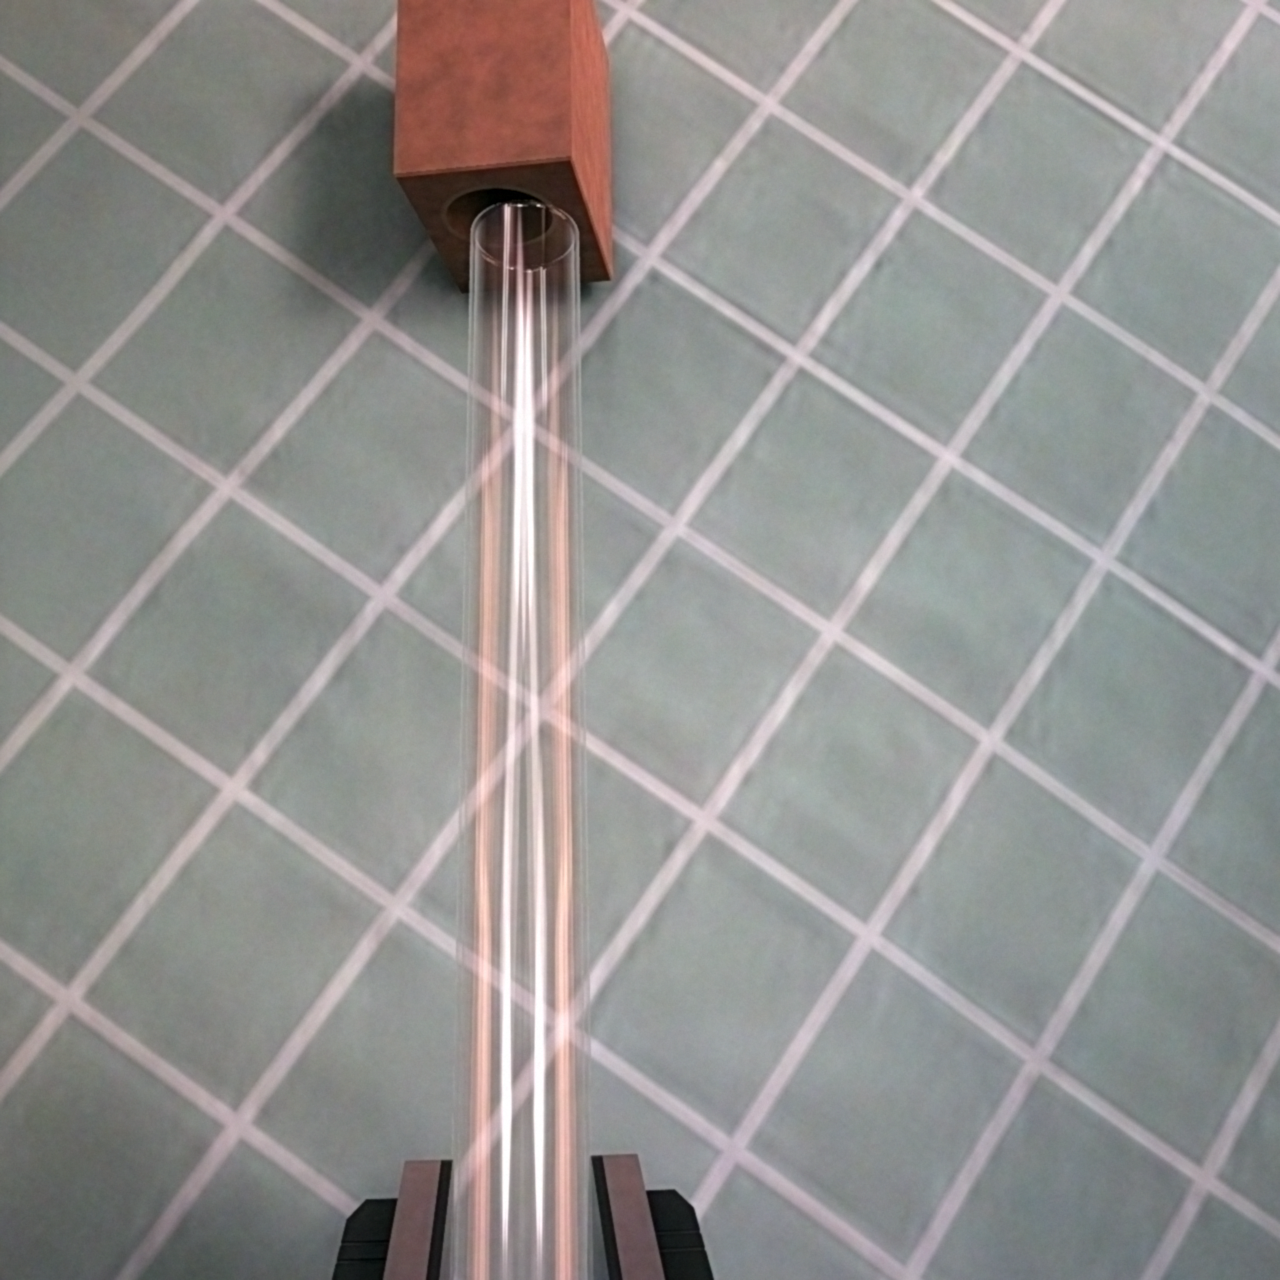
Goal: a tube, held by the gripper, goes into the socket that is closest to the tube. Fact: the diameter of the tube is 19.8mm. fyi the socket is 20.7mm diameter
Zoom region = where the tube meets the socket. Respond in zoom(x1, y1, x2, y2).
zoom(150, 60, 760, 670)
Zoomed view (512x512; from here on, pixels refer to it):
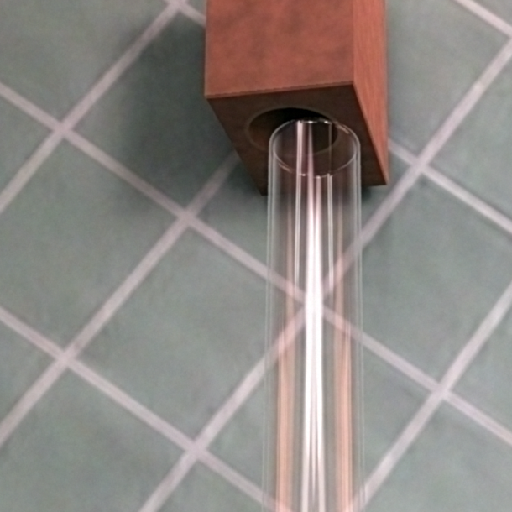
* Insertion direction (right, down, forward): [-0.02, -0.97, 0.23]
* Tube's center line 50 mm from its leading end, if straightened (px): (315, 362)
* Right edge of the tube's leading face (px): (359, 147)
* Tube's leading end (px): (314, 146)
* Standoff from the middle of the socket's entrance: 11 mm
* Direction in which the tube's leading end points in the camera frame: [-0.03, -0.93, 0.36]
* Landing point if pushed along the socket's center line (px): (314, 103)
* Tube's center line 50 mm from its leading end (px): (314, 348)

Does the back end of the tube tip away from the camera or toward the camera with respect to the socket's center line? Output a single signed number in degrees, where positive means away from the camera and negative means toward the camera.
-8

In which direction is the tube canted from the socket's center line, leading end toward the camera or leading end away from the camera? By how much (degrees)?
Away, 8°

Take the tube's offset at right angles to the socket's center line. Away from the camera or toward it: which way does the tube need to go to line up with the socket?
away

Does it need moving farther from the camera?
Yes.
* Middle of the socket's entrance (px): (293, 132)
